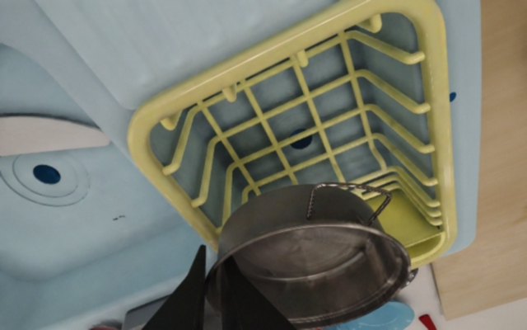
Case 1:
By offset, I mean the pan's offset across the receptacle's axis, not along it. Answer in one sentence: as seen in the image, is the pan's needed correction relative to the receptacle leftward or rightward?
Its needed correction is rightward.
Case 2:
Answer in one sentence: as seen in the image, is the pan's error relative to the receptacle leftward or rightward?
Its error is leftward.
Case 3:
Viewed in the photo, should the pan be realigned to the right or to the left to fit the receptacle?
Right
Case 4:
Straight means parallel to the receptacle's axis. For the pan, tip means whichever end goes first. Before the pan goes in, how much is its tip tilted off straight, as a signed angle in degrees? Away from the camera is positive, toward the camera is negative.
-3°
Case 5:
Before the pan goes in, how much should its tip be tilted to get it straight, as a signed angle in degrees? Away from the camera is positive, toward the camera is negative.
+3°
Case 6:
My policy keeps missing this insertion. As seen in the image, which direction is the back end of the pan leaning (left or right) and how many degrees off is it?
Left, 3 degrees
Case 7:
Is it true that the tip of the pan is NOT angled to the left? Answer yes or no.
yes
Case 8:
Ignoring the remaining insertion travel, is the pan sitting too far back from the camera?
Yes.
